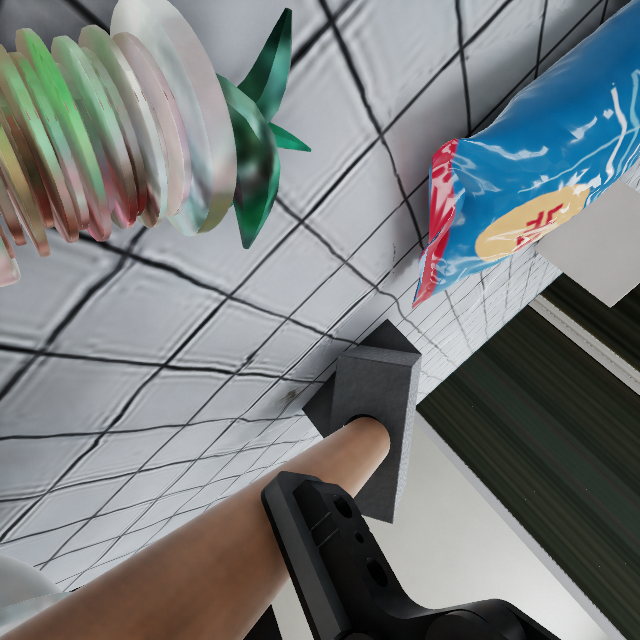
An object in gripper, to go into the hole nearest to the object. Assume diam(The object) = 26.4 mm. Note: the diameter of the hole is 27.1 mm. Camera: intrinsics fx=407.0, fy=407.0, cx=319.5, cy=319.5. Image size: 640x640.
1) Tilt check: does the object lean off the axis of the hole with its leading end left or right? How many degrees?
Right, 1°
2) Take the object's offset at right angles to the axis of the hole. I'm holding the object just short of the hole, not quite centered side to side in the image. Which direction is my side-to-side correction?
Leftward.
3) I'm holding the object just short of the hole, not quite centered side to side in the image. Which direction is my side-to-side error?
Rightward.
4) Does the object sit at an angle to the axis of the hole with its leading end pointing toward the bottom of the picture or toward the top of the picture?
Down
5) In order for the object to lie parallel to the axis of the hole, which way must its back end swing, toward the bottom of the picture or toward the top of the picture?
Down
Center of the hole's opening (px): (364, 437)
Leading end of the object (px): (367, 440)
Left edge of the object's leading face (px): (344, 437)
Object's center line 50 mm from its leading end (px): (340, 463)
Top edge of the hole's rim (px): (364, 414)
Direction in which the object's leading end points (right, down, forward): [0.34, 0.07, 0.94]
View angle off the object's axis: 18°
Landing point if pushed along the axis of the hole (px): (369, 437)
